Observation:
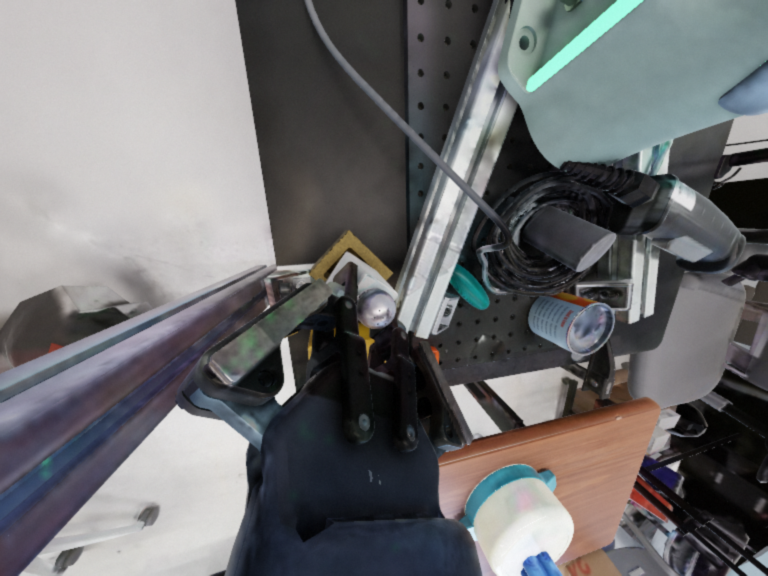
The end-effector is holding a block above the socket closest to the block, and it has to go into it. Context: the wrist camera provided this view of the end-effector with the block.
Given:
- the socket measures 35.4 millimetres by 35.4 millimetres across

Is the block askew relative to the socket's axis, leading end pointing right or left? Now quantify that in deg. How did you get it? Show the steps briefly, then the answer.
Leading end at (351, 277)
50 mm back along its center line: (367, 298)
If it were straight, that would be at (357, 293)
The difference has a component of 10.9 px right
At about 1.48 px/mm, that's 10.9 / 1.48 = 7.4 mm
Its rear end leans asin(7.4 / 50) = 9° that way, so its leading end points left
Answer: 9° left
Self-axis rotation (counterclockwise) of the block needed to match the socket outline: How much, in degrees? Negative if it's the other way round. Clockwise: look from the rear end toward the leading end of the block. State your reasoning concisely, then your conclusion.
Across its leading end, its midline runs from (340, 293) to (362, 261)
Matched to the socket, that would run from (338, 291) to (364, 262)
So it's rolled about 8° counterclockwise
Answer: -8
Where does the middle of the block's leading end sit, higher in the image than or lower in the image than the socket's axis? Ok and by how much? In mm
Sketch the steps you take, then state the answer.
Leading end at (351, 277), socket at (350, 274)
Gap along the axis ≈ 8.9 mm
Pushed straight in, it lands at (350, 275)
Its miss has a component of 1.1 px down in the image
Scale that way ≈ 1.07 px/mm
Offset = 1.1 / 1.07 = 1.0 mm
Answer: 1.0 mm lower
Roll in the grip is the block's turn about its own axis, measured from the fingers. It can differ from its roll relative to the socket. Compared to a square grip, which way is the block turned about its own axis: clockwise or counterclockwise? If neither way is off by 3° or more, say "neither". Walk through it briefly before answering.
Across its leading end, its midline runs from (340, 293) to (362, 261)
Square in the fingers, that would run from (339, 293) to (362, 261)
So it's rolled about 1° counterclockwise
Answer: neither
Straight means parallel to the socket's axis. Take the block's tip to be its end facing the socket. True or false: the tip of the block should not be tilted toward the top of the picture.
True
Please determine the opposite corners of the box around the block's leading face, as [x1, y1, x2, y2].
[323, 250, 377, 302]
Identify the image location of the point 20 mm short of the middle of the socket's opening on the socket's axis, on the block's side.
(352, 279)
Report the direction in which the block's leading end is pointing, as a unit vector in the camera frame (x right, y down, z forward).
[-0.35, -0.33, 0.87]
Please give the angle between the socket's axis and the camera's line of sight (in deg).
12
